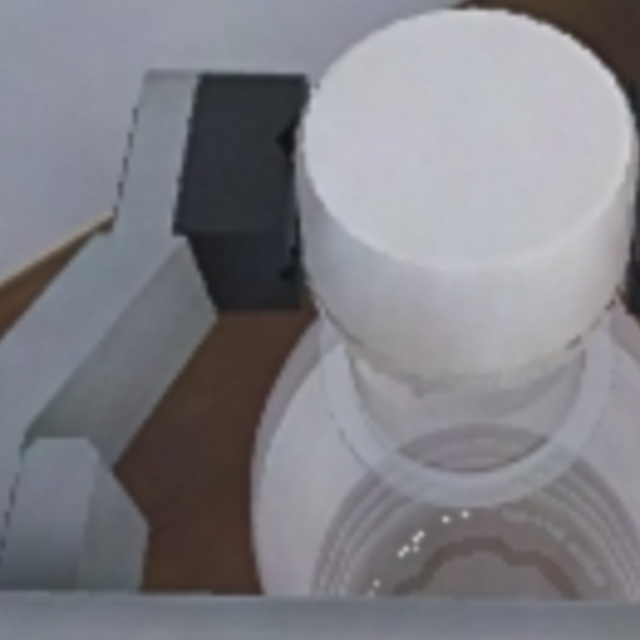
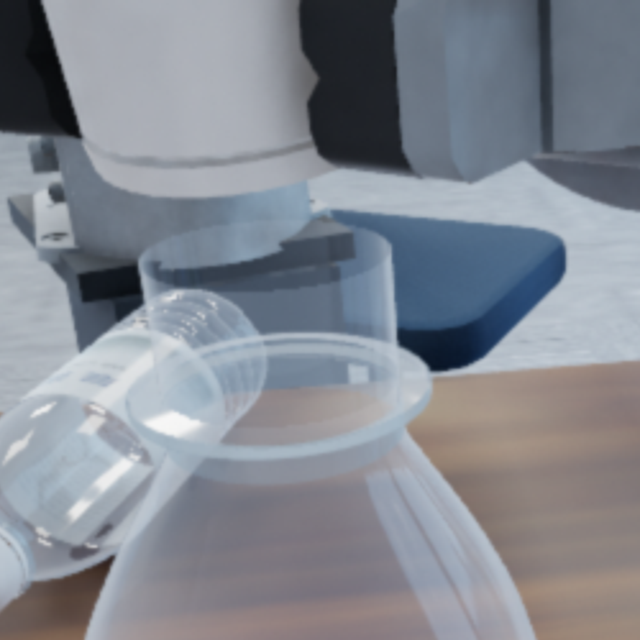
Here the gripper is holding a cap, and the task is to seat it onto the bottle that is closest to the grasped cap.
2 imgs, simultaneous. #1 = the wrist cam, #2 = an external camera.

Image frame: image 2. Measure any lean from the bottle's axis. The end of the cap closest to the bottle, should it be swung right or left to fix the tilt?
It should be swung left.
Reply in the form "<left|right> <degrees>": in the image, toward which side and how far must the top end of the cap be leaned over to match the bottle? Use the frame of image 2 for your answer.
right 7.0
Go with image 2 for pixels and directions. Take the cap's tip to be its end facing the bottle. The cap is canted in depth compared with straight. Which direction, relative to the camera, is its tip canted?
Away from the camera
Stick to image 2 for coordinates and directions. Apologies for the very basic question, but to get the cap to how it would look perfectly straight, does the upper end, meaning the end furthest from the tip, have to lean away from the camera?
Yes
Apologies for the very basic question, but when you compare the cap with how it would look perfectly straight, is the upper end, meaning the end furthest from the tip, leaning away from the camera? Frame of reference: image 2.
No
